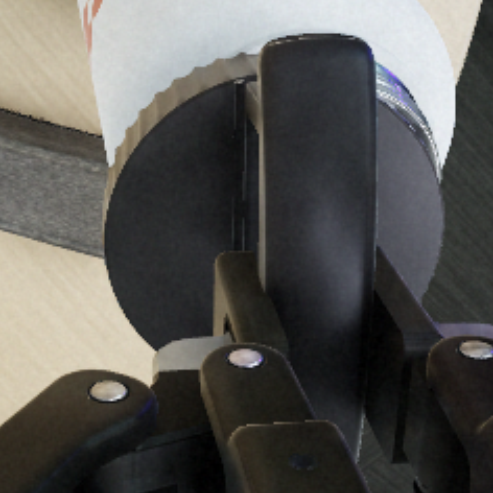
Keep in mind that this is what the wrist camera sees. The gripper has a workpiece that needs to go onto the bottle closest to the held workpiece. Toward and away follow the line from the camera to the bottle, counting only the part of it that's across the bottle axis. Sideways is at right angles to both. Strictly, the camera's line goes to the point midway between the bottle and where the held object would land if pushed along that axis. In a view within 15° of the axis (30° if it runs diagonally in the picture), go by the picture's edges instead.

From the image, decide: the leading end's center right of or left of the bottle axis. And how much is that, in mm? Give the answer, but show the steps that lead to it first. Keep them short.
Leading end at (258, 206), bottle at (318, 201)
Gap along the axis ≈ 6.8 mm
Pushed straight on, it lands at (252, 191)
Its miss has a component of 55.3 px left
Scale that way ≈ 4.49 px/mm
Offset = 55.3 / 4.49 = 12.3 mm
Final answer: left, 12.3 mm
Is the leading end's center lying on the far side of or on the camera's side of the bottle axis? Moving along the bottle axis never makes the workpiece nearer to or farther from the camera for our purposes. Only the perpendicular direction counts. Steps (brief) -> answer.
Leading end at (258, 206), bottle at (318, 201)
Gap along the axis ≈ 6.8 mm
Pushed straight on, it lands at (252, 191)
Its miss has a component of 39.0 px towards the camera
Scale that way ≈ 3.71 px/mm
Offset = 39.0 / 3.71 = 10.5 mm
Final answer: camera's side
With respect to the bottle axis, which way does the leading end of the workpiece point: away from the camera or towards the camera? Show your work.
If it were straight, the workpiece would be seen about 32° from end-on
It's seen about 22° from end-on
Its rear end leans 32 - 22 = 10° towards the camera, so its leading end points away from the camera
Final answer: away
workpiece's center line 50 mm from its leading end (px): (300, 306)
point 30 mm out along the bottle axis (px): (358, 273)
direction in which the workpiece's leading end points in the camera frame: [-0.01, -0.42, 0.91]
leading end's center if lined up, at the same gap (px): (327, 216)
